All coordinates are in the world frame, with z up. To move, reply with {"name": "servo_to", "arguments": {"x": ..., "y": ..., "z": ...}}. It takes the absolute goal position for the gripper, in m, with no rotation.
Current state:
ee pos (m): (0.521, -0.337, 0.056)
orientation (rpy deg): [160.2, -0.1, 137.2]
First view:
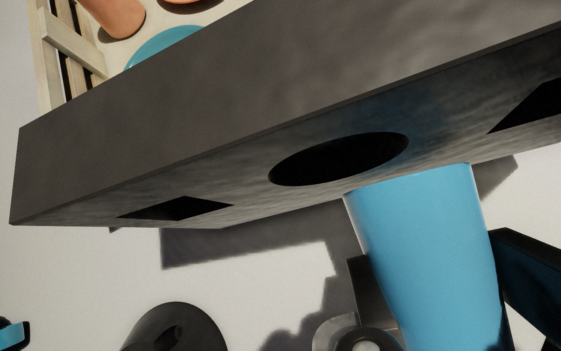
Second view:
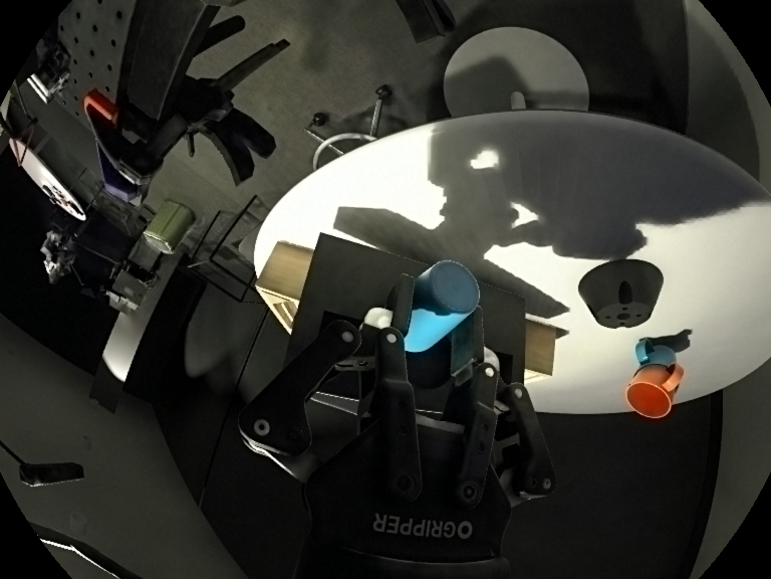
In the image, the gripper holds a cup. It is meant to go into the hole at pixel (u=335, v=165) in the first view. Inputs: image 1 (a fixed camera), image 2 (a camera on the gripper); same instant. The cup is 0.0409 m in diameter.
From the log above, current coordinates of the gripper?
(0.521, -0.337, 0.056)

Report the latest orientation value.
[160.2, -0.1, 137.2]
